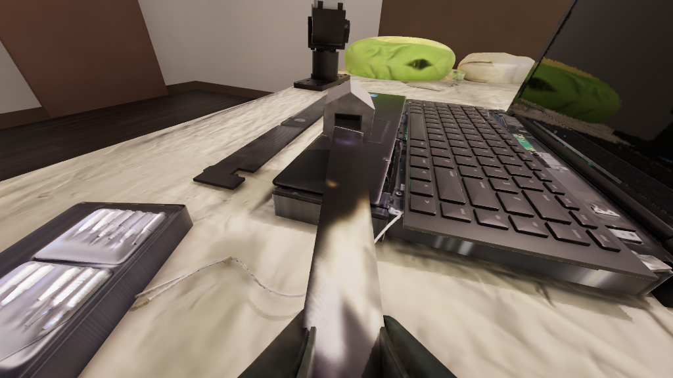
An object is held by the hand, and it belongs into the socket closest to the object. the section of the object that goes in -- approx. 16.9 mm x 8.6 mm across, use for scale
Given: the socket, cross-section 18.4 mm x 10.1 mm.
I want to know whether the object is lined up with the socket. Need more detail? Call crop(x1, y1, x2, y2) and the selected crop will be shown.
crop(290, 90, 420, 220)
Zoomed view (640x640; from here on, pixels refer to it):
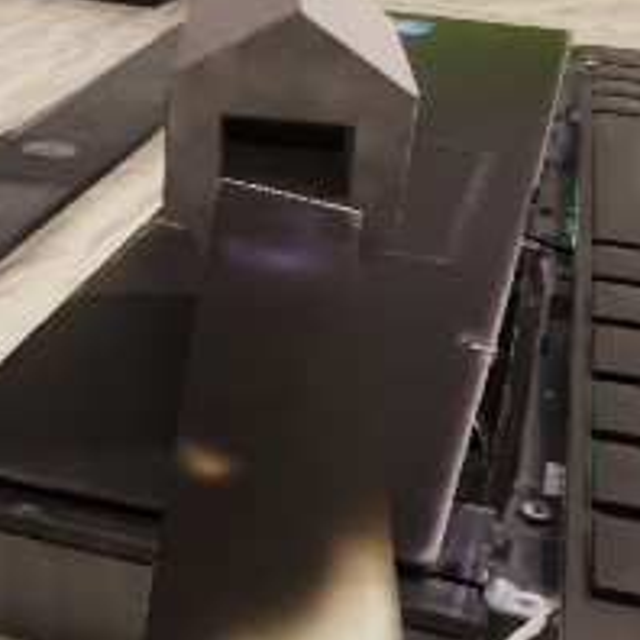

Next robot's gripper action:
Twist the object 7.7° counterclockwise, as seen from its rear end. Then slide it straight in.
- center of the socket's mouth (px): [286, 157]
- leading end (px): [284, 227]
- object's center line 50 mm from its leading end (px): [276, 474]
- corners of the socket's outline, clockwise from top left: [219, 114], [359, 125], [349, 200], [215, 189]
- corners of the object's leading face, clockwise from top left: [219, 177], [366, 209], [346, 276], [205, 246]
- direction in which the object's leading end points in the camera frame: [0.05, -0.57, 0.82]
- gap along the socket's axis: 26.1 mm
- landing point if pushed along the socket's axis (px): [284, 155]
